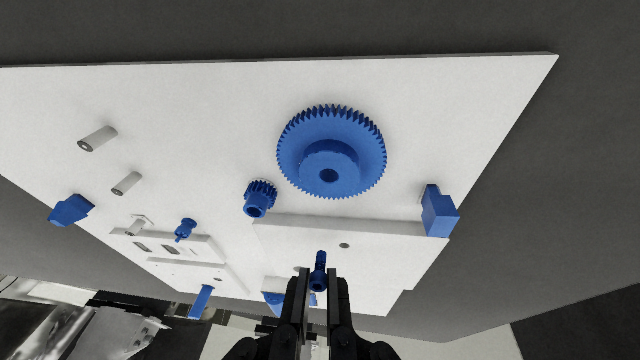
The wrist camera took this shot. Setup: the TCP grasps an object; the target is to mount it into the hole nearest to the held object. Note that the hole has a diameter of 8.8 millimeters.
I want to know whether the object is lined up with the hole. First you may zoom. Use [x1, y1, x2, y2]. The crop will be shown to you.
[260, 210, 360, 310]
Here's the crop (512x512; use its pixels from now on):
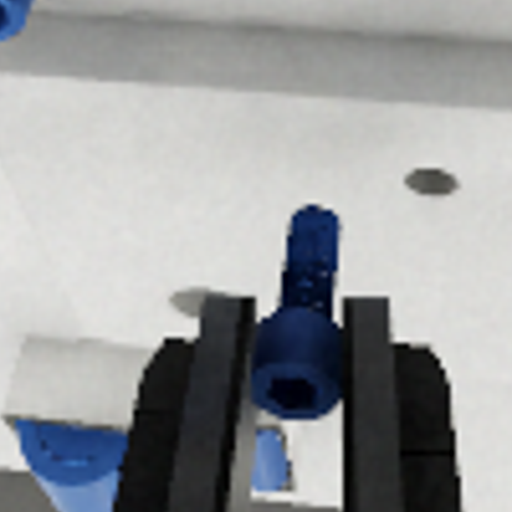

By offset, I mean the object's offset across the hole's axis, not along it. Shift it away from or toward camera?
Away

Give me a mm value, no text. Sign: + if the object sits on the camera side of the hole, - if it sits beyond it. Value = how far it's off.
4.3

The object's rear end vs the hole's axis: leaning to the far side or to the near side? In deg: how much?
15 degrees to the near side

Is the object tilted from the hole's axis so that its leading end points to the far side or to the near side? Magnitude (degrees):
15 degrees to the far side

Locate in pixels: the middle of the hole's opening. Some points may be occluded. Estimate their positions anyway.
(431, 183)

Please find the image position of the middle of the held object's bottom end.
(315, 221)

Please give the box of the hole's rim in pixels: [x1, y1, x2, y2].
[404, 169, 458, 197]

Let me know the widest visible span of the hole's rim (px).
55

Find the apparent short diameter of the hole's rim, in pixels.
27

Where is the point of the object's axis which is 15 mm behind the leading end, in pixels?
(305, 304)

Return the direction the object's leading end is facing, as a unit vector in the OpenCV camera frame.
[0.10, -0.47, 0.87]

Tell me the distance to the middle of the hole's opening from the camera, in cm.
17.9 cm

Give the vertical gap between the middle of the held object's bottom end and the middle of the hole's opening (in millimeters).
10.7

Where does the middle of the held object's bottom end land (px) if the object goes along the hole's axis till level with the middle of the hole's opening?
(323, 159)

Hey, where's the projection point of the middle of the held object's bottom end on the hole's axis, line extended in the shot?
(429, 246)

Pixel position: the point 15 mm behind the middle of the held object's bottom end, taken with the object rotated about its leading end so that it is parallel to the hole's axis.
(304, 319)
